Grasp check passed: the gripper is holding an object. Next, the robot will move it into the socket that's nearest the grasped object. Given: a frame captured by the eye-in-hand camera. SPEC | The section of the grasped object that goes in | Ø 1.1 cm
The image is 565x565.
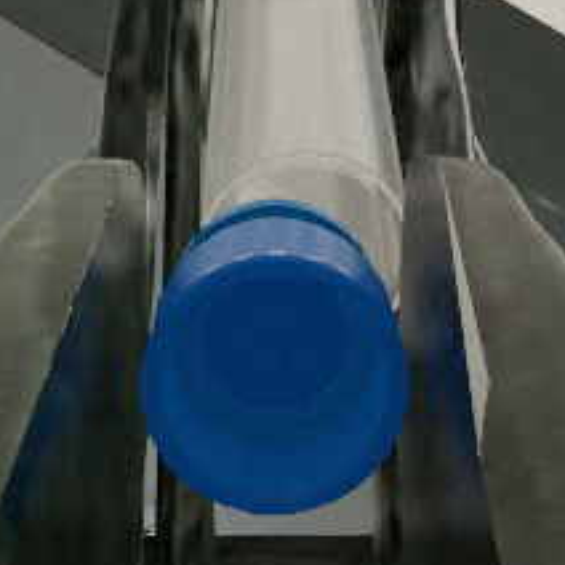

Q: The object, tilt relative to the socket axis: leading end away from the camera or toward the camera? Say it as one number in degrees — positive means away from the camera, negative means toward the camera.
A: +6
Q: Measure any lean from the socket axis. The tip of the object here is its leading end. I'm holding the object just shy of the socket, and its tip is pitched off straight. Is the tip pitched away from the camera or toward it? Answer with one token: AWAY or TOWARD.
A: AWAY
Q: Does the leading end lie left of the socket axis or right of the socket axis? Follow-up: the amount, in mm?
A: 1.8 mm left
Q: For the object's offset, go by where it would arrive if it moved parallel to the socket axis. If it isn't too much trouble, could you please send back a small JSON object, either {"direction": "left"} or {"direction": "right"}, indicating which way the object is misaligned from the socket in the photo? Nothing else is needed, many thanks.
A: {"direction": "left"}
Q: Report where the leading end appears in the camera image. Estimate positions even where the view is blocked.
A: (274, 290)
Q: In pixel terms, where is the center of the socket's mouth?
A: (306, 254)
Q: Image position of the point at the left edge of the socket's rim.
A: (203, 258)
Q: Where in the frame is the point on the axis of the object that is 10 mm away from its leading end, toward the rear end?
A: (274, 345)
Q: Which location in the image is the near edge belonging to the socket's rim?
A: (303, 157)
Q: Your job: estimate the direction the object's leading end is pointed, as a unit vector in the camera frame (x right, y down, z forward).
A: [-0.05, -0.13, 0.99]
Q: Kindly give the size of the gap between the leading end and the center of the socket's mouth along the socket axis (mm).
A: 4.6
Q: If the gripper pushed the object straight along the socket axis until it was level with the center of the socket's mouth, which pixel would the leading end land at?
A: (274, 260)
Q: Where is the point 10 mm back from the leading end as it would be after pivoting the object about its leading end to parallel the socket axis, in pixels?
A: (275, 364)
